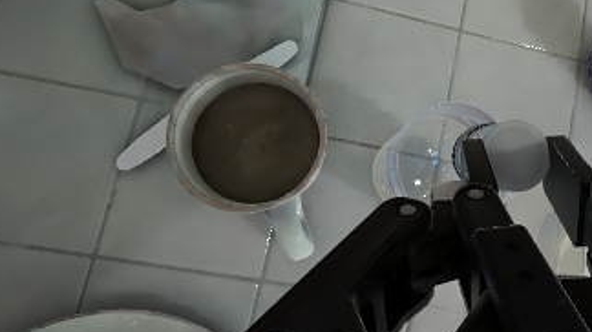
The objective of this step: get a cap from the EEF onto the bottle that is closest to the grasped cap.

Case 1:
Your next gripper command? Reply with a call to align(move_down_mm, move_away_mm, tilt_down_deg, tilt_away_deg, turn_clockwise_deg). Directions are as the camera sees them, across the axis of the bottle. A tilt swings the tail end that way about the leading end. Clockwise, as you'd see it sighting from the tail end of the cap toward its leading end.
align(-2.1, 0.0, 1, 10, 0)
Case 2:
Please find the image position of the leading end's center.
x=508, y=157
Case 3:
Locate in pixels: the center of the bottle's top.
x=495, y=154
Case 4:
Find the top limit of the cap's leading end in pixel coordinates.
x=500, y=123
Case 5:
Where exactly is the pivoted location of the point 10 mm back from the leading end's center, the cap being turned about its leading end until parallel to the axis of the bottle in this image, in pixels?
x=518, y=155
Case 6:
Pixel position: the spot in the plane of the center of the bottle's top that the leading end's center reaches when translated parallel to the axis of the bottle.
x=497, y=159
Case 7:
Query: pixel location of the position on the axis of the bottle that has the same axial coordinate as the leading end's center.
x=506, y=151
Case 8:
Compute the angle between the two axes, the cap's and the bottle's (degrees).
11
